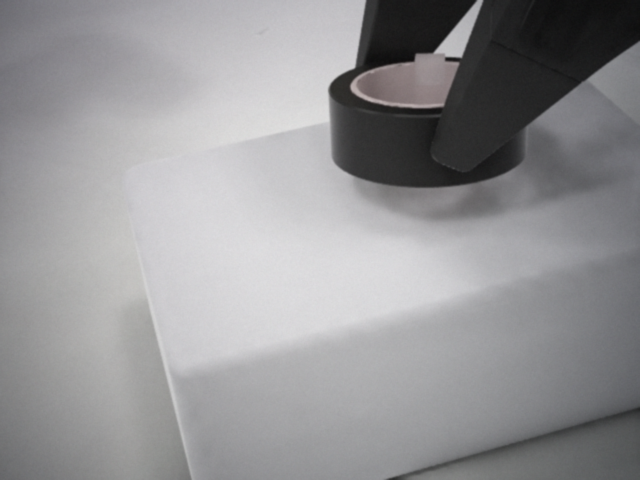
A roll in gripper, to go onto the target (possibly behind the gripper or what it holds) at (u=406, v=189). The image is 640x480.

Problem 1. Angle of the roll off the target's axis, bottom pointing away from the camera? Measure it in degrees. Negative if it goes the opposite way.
-9

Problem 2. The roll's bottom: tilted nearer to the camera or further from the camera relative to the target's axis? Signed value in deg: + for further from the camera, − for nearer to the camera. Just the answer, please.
-9

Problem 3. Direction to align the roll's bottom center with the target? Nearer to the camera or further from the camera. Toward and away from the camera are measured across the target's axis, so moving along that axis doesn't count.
nearer

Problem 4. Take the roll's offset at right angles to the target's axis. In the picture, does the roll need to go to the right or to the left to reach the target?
It needs to go to the left.

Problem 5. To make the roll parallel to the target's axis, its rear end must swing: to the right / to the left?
left
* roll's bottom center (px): [428, 152]
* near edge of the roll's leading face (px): [432, 189]
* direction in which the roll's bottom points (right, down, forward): [0.05, 0.91, 0.42]
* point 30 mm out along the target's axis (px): [399, 94]
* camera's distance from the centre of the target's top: 31.6 cm
